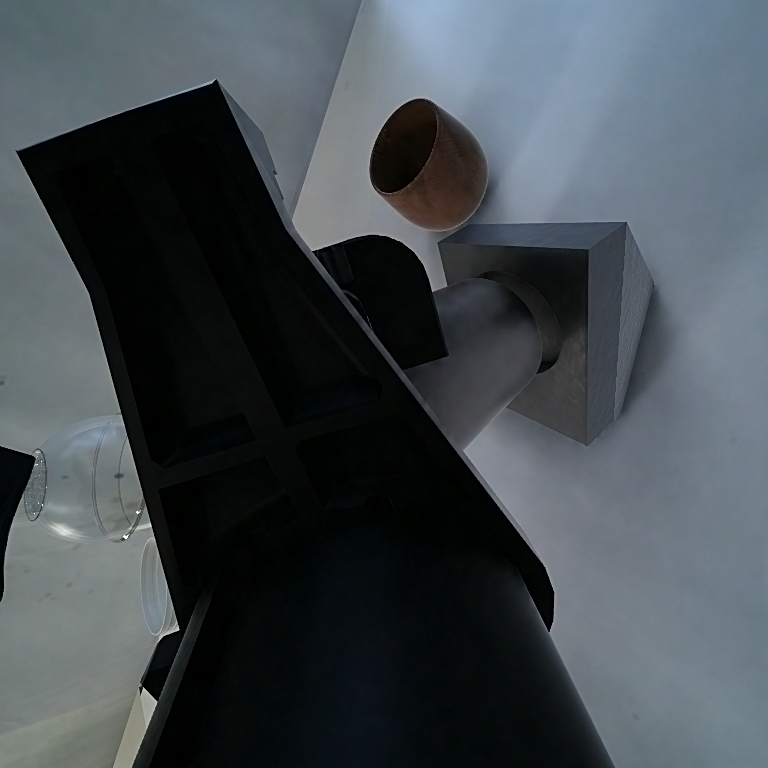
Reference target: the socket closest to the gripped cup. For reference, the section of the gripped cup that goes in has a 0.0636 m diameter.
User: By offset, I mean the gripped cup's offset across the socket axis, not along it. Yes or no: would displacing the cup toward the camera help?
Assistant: No
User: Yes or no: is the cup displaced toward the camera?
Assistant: Yes
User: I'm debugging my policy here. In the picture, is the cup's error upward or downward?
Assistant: Upward
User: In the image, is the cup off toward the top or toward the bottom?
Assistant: Top
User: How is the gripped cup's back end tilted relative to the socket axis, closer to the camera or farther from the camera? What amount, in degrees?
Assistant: closer, 10.4 degrees
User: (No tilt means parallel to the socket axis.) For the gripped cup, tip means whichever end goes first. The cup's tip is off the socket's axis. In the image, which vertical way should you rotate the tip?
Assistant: Up
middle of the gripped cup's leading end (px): x=486, y=336
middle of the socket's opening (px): x=507, y=325
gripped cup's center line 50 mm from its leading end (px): x=418, y=381
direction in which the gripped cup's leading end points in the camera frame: [0.75, -0.46, 0.47]
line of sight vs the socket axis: 51.1 degrees
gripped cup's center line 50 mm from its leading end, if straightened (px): x=413, y=390
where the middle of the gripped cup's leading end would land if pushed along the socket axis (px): x=514, y=316
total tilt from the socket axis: 10.6 degrees
